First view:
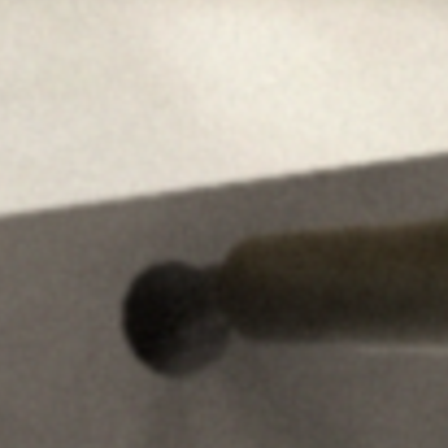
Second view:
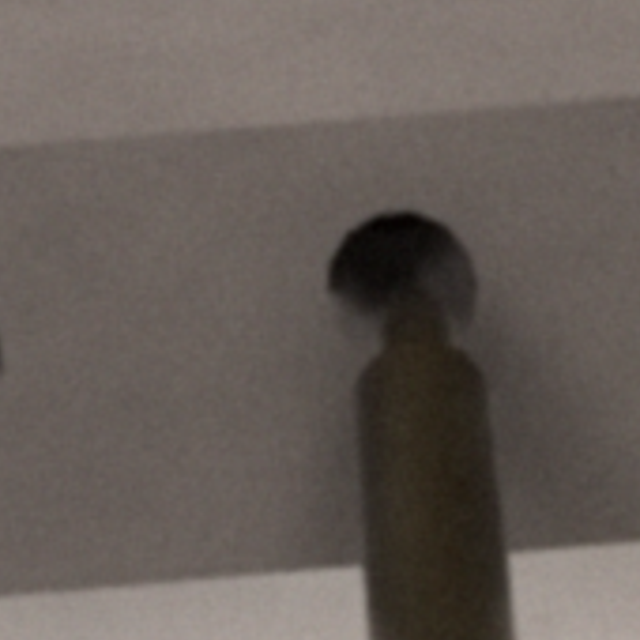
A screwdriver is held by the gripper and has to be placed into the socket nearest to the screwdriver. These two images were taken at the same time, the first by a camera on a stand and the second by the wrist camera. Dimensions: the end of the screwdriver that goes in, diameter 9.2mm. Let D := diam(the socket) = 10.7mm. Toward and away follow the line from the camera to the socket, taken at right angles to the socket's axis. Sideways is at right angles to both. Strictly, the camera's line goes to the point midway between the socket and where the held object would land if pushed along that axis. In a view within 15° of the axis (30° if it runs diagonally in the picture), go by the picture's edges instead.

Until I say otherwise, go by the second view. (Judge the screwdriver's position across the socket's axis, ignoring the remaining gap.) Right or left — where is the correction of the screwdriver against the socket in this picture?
Left
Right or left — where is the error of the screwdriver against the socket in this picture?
Right
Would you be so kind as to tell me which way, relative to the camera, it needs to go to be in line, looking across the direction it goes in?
Away from the camera
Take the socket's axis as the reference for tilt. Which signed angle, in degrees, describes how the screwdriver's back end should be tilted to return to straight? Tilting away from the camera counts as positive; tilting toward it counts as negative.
-10°
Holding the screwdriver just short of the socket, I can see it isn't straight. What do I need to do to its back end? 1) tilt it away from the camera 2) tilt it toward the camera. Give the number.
2
